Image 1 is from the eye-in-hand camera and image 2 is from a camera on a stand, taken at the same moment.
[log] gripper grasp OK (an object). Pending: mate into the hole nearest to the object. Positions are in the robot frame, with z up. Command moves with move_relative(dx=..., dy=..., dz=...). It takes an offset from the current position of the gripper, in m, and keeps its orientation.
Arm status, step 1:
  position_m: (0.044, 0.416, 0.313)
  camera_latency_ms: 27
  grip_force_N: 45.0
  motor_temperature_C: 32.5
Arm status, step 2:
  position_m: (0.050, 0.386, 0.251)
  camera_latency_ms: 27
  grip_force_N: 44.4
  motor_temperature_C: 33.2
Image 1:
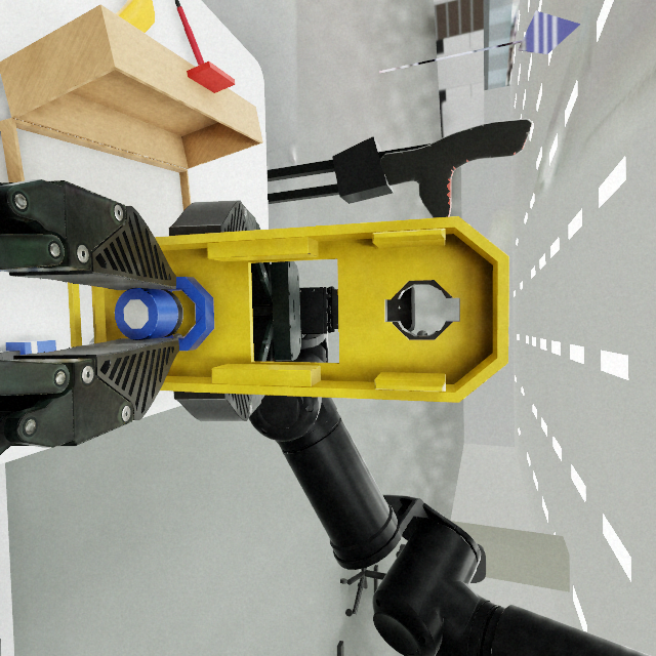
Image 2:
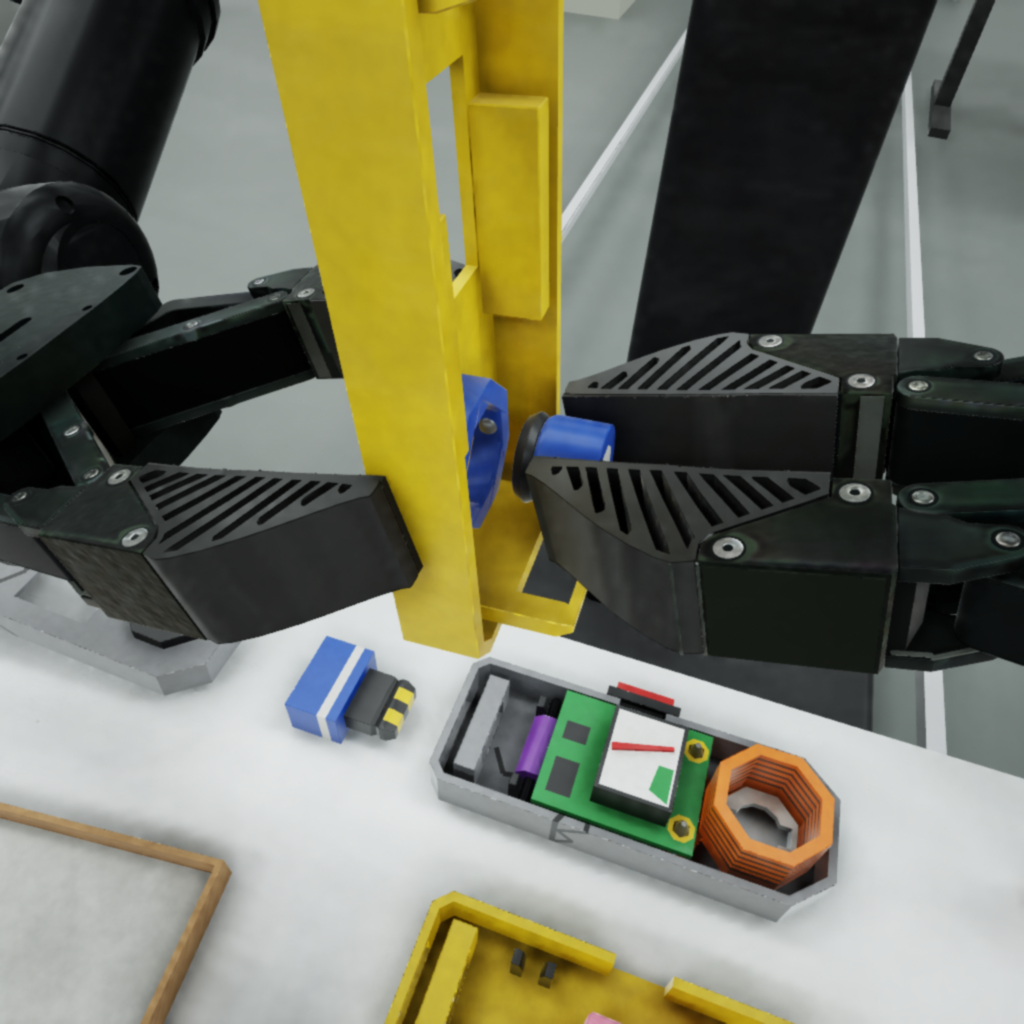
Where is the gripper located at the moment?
(0.050, 0.386, 0.251)
